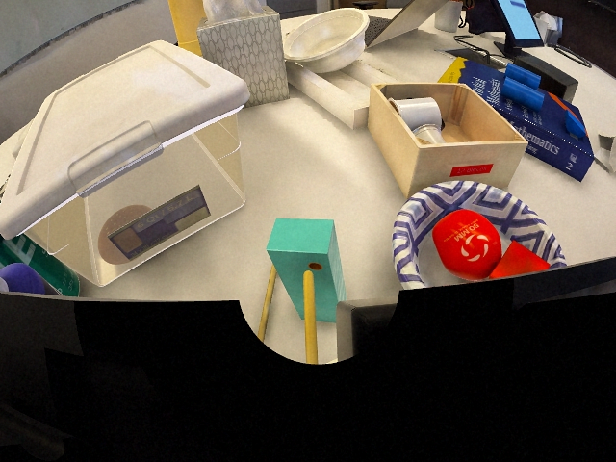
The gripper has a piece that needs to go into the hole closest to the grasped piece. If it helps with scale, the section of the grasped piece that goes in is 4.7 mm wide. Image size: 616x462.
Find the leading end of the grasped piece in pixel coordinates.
(308, 272)
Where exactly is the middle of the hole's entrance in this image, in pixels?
(315, 266)
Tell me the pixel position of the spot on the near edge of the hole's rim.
(316, 263)
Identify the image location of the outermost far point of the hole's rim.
(314, 269)
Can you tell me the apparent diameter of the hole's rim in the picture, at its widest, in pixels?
12
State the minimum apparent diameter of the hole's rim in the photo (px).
6
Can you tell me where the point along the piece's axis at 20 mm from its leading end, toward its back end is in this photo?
(309, 312)
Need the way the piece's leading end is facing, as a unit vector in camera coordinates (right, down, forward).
[-0.03, -0.78, 0.62]
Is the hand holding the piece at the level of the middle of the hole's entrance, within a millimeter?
No
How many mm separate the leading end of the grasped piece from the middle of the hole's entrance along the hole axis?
6.5 mm
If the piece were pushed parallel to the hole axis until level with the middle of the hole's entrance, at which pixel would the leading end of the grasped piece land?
(310, 260)
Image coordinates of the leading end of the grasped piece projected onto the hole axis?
(312, 277)
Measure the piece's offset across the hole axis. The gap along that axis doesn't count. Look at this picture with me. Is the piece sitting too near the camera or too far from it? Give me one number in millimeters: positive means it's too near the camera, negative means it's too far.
+4.1 mm
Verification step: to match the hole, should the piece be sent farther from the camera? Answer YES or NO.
YES
